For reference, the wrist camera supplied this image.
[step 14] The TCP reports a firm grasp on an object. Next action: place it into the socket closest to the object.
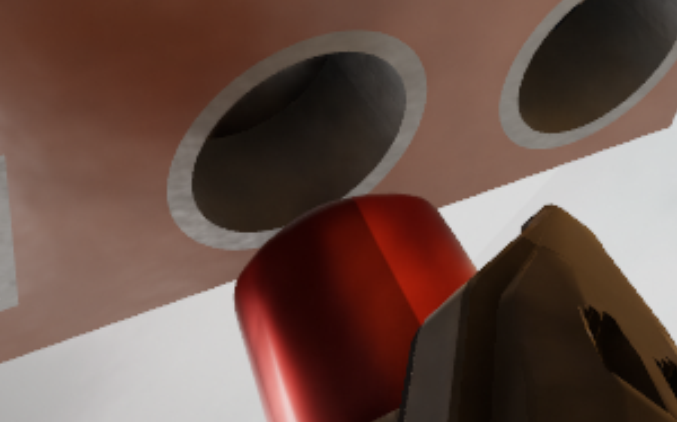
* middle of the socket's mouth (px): [303, 146]
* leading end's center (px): [323, 229]
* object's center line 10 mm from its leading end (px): [360, 308]
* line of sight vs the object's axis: 64 deg
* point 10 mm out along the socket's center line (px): [344, 206]
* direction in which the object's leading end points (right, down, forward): [-0.39, -0.76, 0.52]
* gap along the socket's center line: 12.9 mm
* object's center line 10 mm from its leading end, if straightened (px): [370, 298]
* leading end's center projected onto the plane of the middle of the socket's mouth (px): [269, 148]
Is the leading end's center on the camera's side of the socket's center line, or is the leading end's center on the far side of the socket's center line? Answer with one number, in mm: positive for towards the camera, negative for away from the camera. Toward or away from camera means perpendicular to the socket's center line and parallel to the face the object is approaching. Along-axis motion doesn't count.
3.4
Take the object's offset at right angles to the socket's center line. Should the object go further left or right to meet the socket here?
right
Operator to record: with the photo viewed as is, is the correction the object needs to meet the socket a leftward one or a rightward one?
Rightward
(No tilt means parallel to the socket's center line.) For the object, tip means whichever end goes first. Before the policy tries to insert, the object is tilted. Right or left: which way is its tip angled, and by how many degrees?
Right, 8 degrees
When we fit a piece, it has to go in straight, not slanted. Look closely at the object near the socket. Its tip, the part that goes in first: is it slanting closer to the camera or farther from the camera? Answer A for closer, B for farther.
A
